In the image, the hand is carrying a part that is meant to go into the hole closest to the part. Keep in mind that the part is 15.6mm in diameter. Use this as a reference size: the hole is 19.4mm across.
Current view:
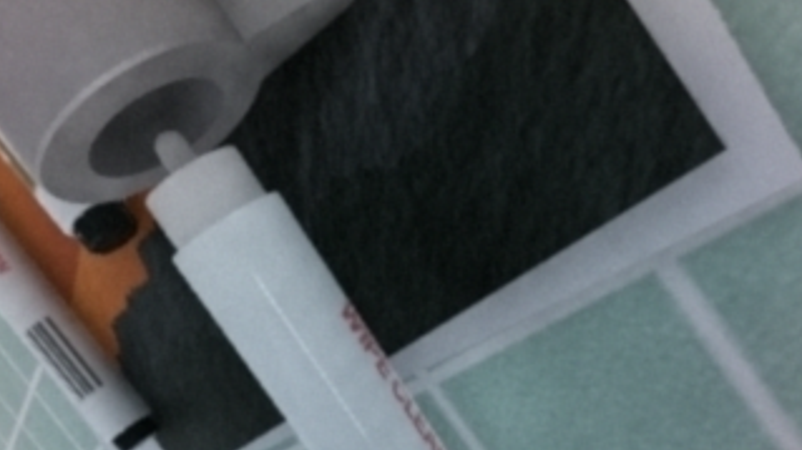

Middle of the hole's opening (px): (159, 130)
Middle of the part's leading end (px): (161, 133)
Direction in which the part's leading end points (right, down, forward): [-0.54, -0.82, -0.20]
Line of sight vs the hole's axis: 66°
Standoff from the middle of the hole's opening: 1.9 mm
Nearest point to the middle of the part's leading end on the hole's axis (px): (168, 143)
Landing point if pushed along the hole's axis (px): (152, 120)

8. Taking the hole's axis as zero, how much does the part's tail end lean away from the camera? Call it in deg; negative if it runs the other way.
7

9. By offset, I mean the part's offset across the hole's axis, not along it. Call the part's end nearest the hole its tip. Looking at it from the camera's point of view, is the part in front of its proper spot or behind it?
front
